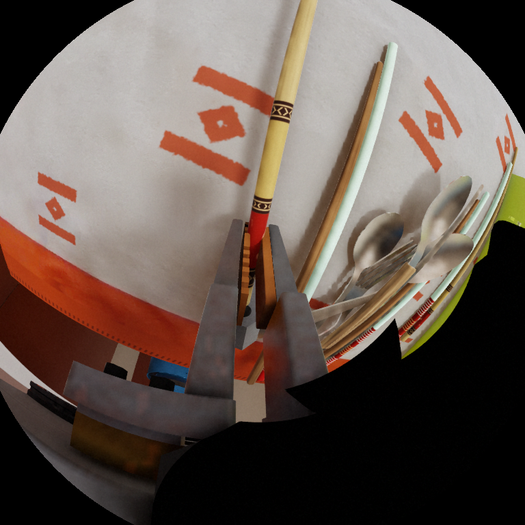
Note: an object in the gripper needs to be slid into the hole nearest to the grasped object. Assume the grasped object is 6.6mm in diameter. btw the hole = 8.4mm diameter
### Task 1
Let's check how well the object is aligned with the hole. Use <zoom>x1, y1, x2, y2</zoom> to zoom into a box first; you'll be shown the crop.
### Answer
<zoom>200, 250, 300, 350</zoom>
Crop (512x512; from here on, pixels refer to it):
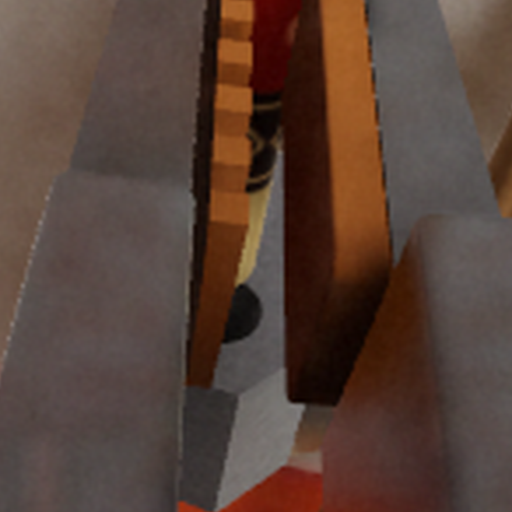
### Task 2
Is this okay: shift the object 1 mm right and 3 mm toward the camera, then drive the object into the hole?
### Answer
Yes. It's already straight, so go ahead.
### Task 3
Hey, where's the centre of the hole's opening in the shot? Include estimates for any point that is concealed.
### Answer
[217, 307]
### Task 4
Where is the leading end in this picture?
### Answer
[217, 267]
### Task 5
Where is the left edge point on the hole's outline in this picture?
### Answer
[171, 300]
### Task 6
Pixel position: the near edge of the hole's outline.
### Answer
[211, 343]
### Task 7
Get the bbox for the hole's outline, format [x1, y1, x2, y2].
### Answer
[171, 274, 262, 343]
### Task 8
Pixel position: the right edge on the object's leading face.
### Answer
[252, 273]
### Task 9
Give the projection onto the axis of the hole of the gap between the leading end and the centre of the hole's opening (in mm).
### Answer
2 mm
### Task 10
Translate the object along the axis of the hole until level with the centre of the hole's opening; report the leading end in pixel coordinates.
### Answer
[214, 284]
